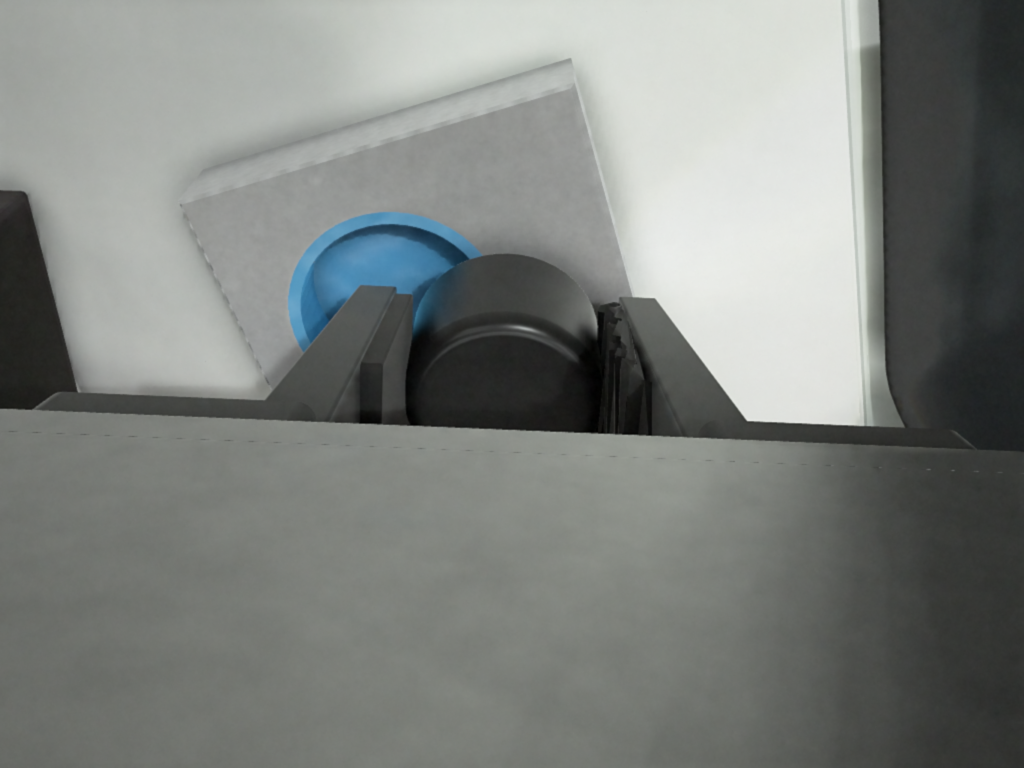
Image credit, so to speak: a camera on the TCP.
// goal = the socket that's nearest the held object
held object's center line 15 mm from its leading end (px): (504, 379)
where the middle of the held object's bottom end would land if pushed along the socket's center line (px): (506, 316)

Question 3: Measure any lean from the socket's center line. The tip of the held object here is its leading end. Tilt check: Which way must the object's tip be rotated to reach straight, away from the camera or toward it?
The tip must be rotated 3° away from the camera.

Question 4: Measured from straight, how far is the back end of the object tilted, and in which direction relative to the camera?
3°, away from the camera
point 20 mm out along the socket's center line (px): (384, 365)
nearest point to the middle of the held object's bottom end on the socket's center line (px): (392, 332)
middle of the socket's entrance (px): (396, 313)
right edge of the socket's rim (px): (491, 327)

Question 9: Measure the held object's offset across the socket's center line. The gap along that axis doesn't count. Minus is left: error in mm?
21 mm

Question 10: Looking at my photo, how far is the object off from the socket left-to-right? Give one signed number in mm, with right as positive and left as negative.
+21 mm
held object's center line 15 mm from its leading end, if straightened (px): (504, 375)
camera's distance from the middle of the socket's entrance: 20.1 cm
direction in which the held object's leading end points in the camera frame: [0.01, -0.56, 0.83]
